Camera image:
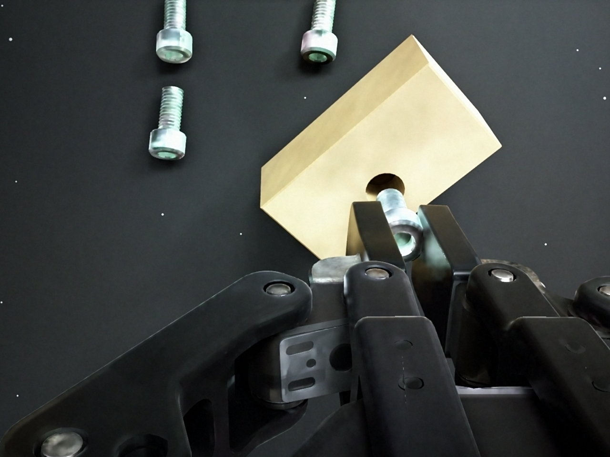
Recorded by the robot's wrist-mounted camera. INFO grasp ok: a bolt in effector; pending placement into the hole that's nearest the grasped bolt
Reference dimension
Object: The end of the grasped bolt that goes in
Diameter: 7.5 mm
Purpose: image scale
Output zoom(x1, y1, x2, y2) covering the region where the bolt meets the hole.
zoom(300, 120, 460, 280)
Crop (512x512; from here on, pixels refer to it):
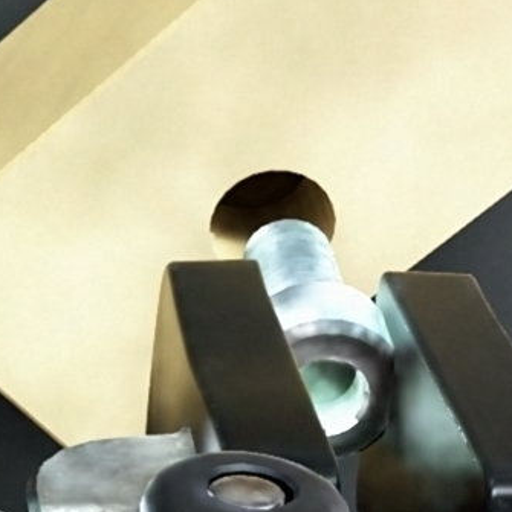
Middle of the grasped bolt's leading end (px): (287, 260)
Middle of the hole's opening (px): (272, 226)
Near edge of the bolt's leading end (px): (275, 221)
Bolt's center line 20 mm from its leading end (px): (318, 372)
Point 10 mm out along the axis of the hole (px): (289, 282)
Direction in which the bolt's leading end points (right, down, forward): [-0.01, -0.46, 0.89]
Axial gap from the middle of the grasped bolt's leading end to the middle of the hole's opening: 9.6 mm
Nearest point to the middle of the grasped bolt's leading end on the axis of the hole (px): (288, 280)
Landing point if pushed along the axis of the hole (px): (271, 206)
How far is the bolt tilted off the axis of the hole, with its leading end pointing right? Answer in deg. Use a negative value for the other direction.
0
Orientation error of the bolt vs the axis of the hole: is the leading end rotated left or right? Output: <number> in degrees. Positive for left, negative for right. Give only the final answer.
0
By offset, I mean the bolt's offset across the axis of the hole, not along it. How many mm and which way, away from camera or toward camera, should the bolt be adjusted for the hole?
1.9 mm away from the camera.
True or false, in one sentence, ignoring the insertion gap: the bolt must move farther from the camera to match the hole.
True, it must move farther from the camera.
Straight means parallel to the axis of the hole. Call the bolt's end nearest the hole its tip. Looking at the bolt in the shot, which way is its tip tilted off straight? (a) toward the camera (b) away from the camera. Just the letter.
b
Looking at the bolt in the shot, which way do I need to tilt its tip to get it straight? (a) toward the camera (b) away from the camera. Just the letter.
a
